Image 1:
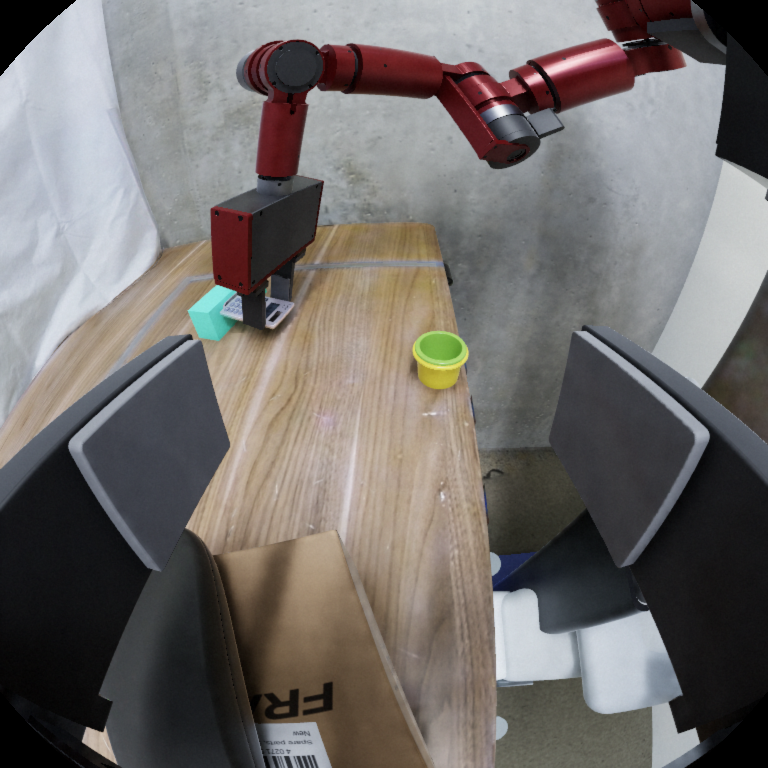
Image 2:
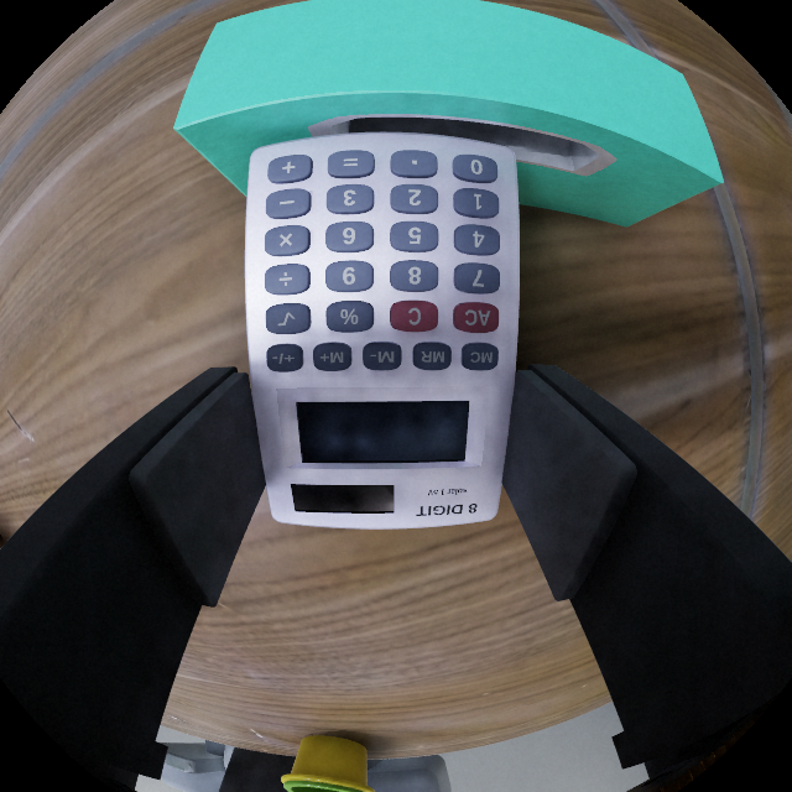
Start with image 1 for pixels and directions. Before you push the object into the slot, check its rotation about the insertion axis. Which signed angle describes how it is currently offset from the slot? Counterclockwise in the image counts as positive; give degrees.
-2°
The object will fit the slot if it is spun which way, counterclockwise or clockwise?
counterclockwise
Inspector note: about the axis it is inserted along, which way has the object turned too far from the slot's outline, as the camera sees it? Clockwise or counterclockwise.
clockwise
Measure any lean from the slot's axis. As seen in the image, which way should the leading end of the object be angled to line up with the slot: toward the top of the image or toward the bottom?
bottom
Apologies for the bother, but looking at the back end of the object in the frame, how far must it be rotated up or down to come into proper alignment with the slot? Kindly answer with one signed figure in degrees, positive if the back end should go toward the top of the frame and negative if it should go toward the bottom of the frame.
+6°
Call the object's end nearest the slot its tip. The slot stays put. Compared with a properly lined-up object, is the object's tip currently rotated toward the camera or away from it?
The tip is rotated 5° toward the camera.
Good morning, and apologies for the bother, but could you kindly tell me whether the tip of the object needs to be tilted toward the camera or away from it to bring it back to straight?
Away
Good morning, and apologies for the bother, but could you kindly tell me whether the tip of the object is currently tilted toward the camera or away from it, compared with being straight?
Toward
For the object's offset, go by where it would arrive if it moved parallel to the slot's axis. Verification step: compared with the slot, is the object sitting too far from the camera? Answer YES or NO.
NO
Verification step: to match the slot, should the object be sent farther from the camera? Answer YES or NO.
YES
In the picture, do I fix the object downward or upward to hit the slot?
Fix it upward in the picture.
